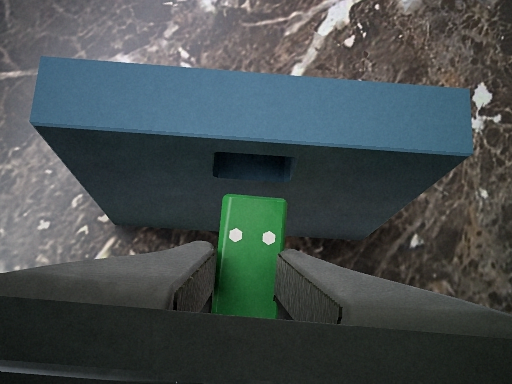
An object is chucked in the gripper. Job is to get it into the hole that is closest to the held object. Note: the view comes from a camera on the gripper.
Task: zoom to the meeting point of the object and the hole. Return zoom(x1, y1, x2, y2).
zoom(100, 100, 360, 360)
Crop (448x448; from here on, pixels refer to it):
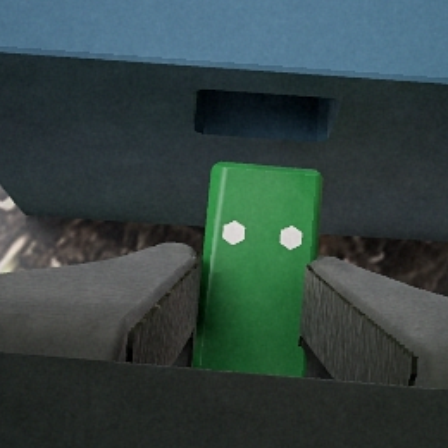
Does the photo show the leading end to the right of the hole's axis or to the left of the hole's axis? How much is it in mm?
Right, 1 mm
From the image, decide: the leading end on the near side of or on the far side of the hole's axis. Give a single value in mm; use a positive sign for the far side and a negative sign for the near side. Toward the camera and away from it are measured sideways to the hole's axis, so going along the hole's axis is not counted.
-3
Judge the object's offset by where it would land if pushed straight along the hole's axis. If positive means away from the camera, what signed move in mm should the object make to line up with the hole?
+3 mm
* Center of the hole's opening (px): (264, 117)
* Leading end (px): (265, 176)
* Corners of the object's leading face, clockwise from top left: (212, 158), (324, 168), (314, 192), (213, 183)
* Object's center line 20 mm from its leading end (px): (253, 330)
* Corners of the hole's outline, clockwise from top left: (192, 88), (344, 98), (326, 142), (194, 133)
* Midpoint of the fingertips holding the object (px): (254, 296)
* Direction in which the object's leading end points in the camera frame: [0.08, -0.97, 0.25]
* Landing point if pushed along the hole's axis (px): (269, 110)
